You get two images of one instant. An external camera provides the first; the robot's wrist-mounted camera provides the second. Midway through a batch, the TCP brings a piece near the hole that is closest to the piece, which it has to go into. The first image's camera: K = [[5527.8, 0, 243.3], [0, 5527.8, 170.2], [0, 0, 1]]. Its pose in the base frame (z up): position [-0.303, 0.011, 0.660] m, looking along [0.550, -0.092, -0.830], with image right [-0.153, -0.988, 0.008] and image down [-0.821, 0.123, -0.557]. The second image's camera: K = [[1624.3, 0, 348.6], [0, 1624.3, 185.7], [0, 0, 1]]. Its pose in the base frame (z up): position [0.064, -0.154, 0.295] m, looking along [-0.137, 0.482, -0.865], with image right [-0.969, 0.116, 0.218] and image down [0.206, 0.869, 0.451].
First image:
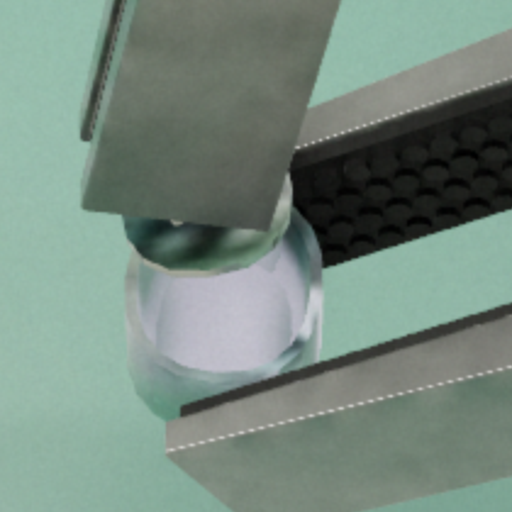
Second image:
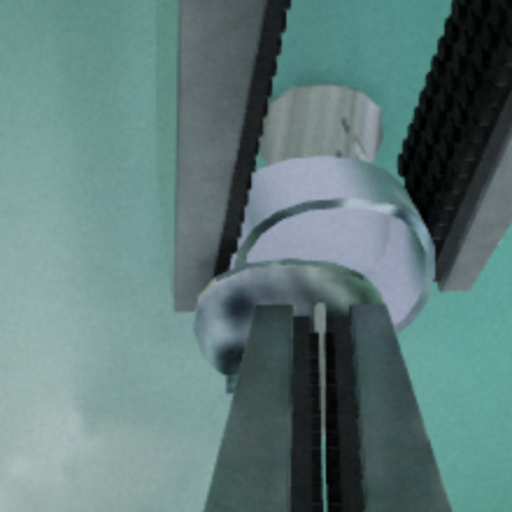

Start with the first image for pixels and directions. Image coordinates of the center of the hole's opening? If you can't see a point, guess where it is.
(224, 284)

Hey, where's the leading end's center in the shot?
(206, 202)

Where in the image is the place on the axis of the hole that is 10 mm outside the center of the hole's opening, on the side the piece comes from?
(225, 237)

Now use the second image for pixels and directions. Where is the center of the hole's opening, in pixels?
(335, 276)

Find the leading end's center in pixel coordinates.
(290, 321)

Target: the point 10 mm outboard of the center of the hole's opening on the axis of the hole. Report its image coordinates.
(352, 316)

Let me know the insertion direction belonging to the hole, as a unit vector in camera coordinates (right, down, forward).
[-0.22, -0.45, 0.87]

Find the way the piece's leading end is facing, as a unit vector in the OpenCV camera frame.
[-0.03, -0.58, 0.81]

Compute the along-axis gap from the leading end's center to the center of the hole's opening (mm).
6.6

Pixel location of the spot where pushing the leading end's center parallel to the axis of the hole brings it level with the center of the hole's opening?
(281, 295)

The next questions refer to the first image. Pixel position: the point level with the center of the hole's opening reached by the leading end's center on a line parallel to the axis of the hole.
(206, 233)

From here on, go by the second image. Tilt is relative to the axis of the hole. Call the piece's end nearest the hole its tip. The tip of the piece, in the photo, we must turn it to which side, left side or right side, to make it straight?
left

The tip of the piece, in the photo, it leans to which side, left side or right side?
right

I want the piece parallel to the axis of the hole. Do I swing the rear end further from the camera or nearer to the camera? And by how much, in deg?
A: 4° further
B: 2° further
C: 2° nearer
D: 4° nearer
D

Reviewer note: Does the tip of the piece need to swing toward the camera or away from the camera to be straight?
The tip needs to swing 4° away from the camera.

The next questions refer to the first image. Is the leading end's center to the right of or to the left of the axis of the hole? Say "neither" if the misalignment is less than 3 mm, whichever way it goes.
neither

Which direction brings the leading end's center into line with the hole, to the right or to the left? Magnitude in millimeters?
2.1 mm right
